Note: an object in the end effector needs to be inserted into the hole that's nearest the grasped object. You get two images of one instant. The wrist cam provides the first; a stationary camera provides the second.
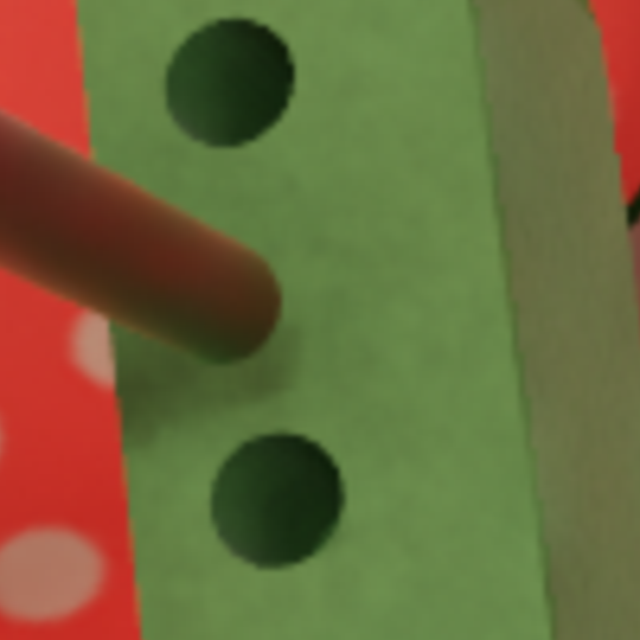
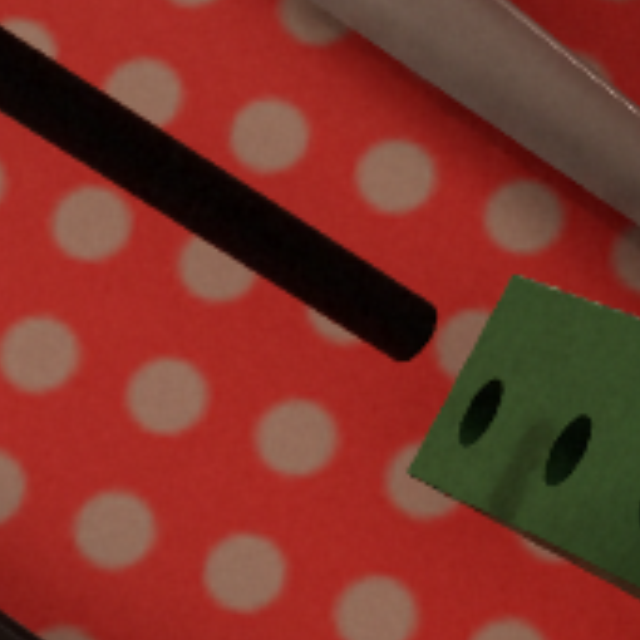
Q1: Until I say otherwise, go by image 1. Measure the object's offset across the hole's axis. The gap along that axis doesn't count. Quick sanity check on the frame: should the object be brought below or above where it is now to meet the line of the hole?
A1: Below
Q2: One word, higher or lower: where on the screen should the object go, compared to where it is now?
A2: lower
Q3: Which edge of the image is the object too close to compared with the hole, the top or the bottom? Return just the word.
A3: top
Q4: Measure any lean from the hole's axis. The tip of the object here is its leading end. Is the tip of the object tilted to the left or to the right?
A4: The tip is tilted to the left.
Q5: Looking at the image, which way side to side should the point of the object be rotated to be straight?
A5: Right
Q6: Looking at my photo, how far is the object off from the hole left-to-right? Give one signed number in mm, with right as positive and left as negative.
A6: +2 mm
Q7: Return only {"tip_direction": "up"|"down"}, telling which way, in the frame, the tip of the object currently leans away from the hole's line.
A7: {"tip_direction": "up"}
